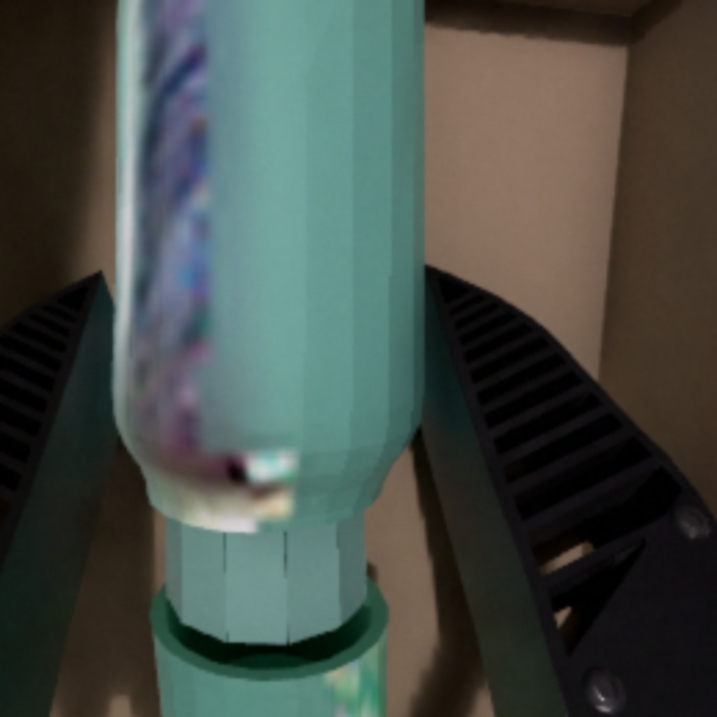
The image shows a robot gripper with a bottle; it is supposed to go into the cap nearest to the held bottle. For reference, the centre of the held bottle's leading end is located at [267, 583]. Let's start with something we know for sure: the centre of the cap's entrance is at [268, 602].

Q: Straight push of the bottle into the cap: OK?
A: Yes. It's lined up and straight, so push it straight in.
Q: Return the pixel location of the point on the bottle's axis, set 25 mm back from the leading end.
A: [264, 436]
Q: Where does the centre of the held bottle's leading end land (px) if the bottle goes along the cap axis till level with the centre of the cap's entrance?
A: [267, 601]
